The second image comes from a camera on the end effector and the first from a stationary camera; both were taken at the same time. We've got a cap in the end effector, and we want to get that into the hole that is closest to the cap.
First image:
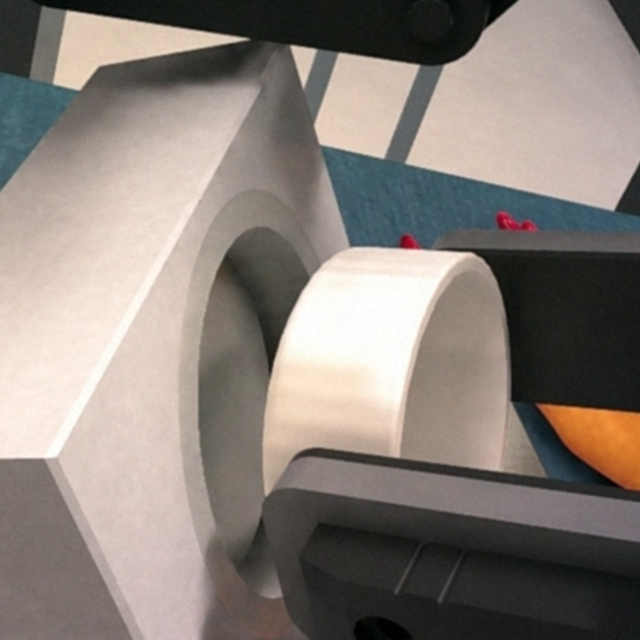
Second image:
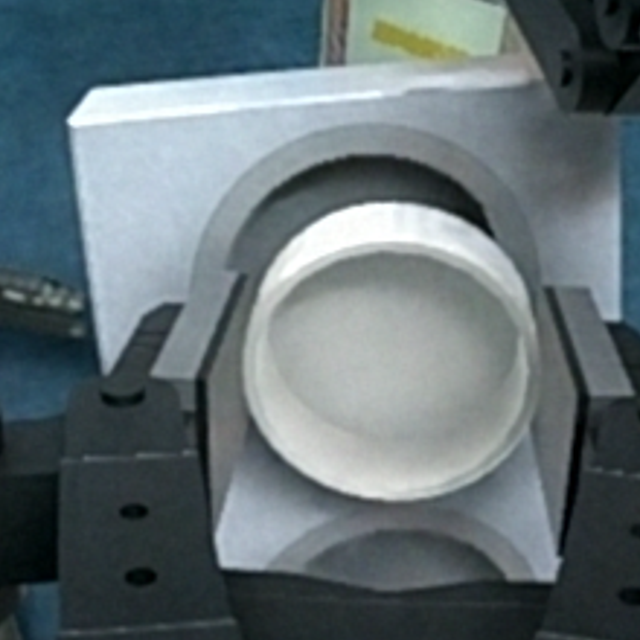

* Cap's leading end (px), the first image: (333, 410)
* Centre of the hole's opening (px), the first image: (275, 408)
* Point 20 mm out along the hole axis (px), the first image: (441, 404)
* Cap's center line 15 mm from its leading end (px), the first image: (454, 429)
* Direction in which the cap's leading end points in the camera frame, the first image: [-0.83, -0.08, 0.55]
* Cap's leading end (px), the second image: (393, 328)
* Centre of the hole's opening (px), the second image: (368, 297)
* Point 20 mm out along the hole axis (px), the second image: (385, 347)
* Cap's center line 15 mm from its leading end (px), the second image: (390, 376)
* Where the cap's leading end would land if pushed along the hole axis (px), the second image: (388, 314)
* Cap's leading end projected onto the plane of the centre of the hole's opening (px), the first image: (288, 411)
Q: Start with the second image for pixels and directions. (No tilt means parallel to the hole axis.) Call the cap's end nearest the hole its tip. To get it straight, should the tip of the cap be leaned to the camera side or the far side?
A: Lean it 2° to the far side.
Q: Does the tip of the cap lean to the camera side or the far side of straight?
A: It leans to the camera side, by 2°.
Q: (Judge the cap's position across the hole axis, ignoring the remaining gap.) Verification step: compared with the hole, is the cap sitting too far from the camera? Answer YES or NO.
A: YES
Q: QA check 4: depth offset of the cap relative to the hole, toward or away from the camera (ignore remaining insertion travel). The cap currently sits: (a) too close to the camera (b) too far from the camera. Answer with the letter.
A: b
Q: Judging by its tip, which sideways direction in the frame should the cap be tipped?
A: Left
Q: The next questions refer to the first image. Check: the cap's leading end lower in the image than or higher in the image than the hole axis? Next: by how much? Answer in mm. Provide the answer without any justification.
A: Lower, 0.4 mm
